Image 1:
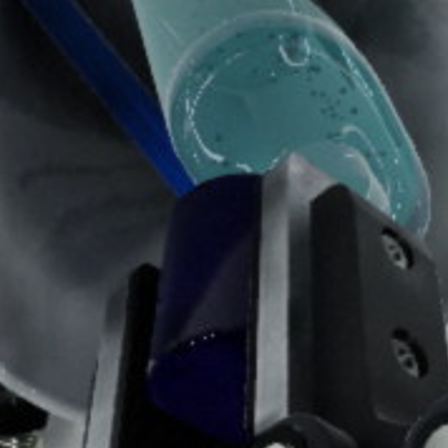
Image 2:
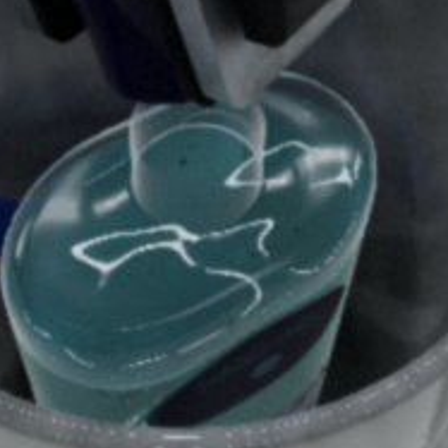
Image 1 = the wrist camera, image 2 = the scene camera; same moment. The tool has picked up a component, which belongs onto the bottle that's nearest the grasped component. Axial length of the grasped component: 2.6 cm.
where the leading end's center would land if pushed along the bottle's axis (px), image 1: [237, 198]
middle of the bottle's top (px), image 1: [319, 190]
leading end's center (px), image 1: [249, 232]
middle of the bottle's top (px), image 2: [195, 174]
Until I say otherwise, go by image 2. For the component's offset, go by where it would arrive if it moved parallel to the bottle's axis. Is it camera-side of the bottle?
No.
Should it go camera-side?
Yes.
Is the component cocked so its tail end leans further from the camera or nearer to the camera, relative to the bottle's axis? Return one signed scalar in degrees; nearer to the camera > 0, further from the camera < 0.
-12
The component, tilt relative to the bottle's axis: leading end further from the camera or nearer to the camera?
nearer
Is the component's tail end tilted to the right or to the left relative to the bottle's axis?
left
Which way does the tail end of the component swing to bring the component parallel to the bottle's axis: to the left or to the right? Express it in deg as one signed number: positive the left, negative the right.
-14
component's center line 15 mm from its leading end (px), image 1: [246, 318]
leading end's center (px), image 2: [194, 46]
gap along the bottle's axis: 10 mm
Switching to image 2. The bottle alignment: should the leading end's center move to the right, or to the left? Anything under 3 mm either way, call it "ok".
ok
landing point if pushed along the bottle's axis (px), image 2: [194, 96]
